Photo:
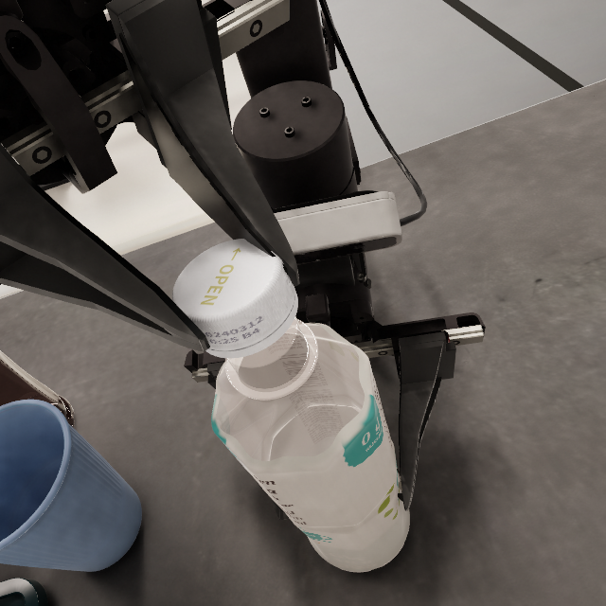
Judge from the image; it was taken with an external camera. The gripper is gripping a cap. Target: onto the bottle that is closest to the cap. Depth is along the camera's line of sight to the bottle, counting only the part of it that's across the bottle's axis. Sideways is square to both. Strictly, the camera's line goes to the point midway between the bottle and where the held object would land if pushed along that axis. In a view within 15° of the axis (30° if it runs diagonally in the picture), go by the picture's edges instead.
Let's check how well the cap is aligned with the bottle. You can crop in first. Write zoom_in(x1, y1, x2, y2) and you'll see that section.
zoom_in(170, 250, 400, 480)
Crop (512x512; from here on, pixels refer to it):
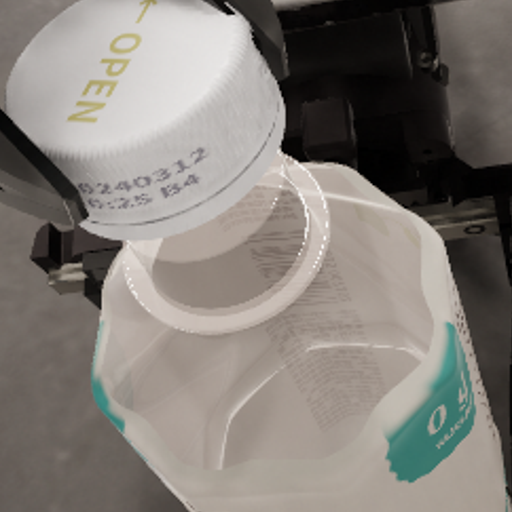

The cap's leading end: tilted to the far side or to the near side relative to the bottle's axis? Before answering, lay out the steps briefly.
If it were straight, the cap would be seen about 41° from end-on
It's seen about 48° from end-on
Its back end leans 48 - 41 = 7° to the far side, so its leading end points to the near side
So: near side

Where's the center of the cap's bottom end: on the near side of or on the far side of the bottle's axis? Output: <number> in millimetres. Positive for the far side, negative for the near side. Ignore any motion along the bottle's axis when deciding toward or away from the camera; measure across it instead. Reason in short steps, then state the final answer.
Leading end at (169, 143), bottle at (196, 183)
Gap along the axis ≈ 15.1 mm
Pushed straight on, it lands at (204, 209)
Its miss has a component of 26.7 px to the near side
Scale that way ≈ 5.83 px/mm
Offset = 26.7 / 5.83 = 4.6 mm
So: -4.6

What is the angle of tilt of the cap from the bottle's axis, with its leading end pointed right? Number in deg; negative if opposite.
1
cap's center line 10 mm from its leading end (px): (138, 87)
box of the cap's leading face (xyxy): [56, 56, 285, 242]
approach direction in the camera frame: [0.22, 0.60, 0.77]
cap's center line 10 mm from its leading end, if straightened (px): (142, 92)
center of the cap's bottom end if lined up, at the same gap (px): (161, 116)
